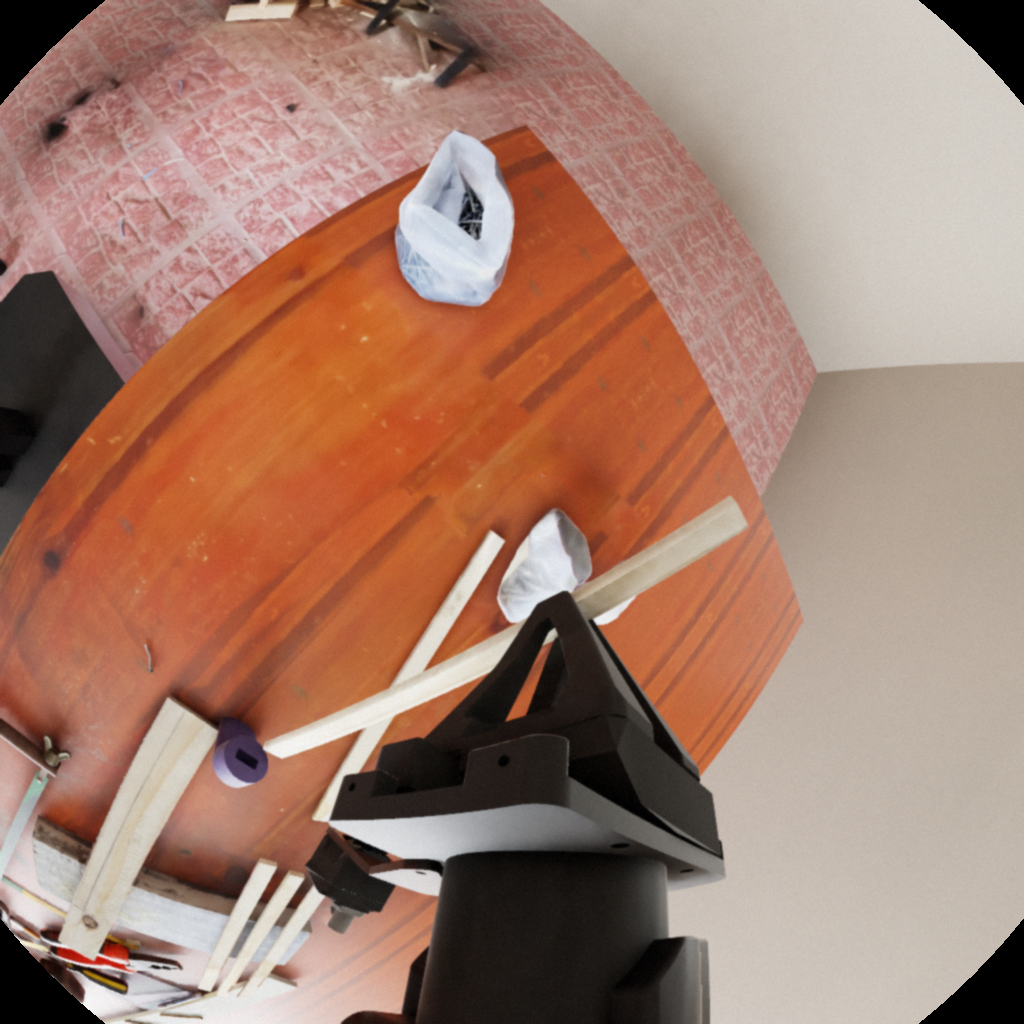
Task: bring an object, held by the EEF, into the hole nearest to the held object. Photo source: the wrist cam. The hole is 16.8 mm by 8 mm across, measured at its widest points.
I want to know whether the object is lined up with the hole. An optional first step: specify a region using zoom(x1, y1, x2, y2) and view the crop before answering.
zoom(210, 690, 330, 810)
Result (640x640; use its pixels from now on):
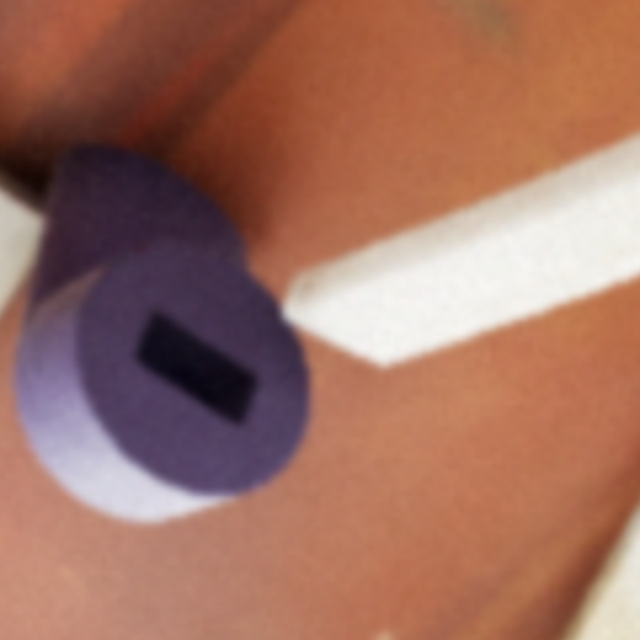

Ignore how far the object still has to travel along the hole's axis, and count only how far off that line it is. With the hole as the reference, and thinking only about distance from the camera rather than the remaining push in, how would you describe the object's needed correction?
Closer to the camera

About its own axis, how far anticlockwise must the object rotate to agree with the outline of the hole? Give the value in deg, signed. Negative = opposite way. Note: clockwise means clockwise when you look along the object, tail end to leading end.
-6.7

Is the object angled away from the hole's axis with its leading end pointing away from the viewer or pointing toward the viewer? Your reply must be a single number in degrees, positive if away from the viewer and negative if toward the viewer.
-0.3

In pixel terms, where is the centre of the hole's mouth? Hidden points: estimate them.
(196, 368)

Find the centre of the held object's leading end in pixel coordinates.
(336, 322)

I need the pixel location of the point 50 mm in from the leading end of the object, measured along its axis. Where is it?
(532, 244)

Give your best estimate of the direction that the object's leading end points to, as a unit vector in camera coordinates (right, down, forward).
[-0.79, 0.52, 0.31]

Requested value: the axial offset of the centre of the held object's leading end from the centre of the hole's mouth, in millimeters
10 mm

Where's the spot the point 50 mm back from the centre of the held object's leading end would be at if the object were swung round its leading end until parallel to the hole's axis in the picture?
(526, 236)

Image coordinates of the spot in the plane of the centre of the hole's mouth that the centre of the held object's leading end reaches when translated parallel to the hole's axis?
(302, 336)

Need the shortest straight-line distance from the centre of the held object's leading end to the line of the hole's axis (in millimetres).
17 mm
